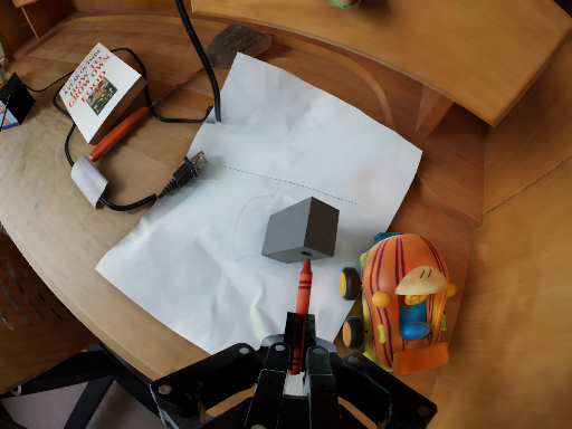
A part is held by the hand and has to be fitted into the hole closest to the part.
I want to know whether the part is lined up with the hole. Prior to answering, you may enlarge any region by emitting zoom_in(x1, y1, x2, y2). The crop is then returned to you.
zoom_in(250, 220, 370, 340)
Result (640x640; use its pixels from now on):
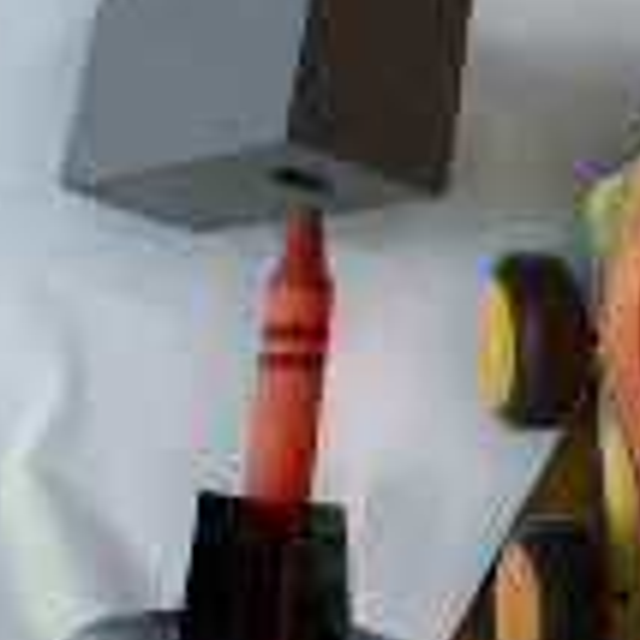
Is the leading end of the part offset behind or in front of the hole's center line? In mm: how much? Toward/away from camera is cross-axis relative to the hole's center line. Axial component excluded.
Can't tell exactly from this view: probably between 4 mm behind and 18 mm behind. A closer look or another angle would help.
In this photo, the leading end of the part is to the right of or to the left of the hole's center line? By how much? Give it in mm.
right, 1 mm
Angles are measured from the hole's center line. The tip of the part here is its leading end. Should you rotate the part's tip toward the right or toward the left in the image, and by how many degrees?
Toward the right, 4°
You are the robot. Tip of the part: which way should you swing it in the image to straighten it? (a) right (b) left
a
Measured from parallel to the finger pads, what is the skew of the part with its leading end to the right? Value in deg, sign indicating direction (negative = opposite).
1
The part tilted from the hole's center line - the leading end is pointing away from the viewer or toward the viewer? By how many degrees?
toward, 2°
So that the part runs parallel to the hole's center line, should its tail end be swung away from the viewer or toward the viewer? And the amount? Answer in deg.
toward, 2°
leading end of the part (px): (309, 205)
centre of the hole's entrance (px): (309, 181)
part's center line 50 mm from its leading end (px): (268, 568)
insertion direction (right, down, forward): [0.19, -0.90, 0.38]
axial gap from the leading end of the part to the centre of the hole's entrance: 1 mm
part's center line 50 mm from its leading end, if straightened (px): (244, 565)
